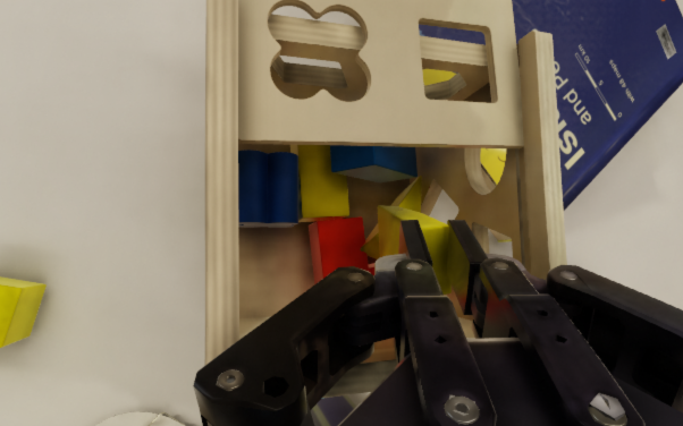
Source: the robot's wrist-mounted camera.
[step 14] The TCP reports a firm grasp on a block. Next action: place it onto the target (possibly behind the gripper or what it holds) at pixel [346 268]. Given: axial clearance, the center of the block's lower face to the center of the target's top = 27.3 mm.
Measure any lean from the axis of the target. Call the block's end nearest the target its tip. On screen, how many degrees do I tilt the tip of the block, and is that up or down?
16.0°, down
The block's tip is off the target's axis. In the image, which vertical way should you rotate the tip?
Down
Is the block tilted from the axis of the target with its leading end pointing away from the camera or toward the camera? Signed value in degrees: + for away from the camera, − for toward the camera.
+4.0
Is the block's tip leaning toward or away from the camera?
It's leaning away from the camera.
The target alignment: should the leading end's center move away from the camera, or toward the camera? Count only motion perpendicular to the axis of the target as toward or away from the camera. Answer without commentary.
toward
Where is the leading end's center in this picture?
[390, 230]
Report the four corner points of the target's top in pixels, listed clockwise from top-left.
[316, 220], [363, 216], [374, 314], [328, 322]
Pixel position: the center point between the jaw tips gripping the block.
[430, 240]
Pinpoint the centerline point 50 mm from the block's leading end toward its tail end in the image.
[427, 255]
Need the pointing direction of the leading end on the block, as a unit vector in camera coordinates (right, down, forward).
[-0.24, -0.20, 0.95]
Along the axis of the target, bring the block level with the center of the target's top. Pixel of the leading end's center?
[373, 233]
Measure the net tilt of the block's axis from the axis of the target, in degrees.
16.5°
